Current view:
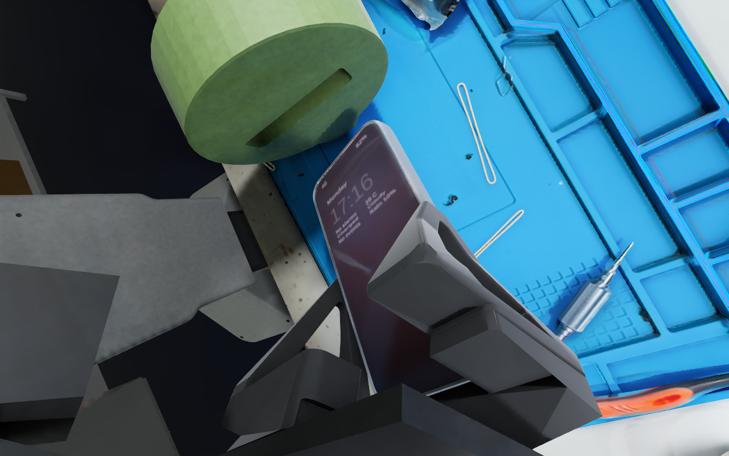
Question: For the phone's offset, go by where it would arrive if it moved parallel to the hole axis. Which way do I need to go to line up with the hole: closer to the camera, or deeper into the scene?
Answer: Closer to the camera.

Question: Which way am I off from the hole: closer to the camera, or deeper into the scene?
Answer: Deeper into the scene.

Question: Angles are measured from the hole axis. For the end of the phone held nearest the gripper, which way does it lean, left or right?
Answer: left

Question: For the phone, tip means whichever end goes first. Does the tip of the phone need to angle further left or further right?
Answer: Further left

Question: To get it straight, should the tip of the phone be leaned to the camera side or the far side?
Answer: Lean it 26° to the camera side.

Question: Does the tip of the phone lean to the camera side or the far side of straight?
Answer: It leans to the far side, by 26°.

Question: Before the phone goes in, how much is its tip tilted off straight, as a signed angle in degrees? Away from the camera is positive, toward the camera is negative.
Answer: +26°

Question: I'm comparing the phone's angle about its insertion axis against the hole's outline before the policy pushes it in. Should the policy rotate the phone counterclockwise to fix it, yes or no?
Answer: No.

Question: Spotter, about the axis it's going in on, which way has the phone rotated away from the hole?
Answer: Counterclockwise

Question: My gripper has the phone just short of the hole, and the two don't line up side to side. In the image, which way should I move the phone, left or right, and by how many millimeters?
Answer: Left, 15 mm

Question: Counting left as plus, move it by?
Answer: 15 mm

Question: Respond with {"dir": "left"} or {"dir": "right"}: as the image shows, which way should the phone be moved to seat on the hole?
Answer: {"dir": "left"}
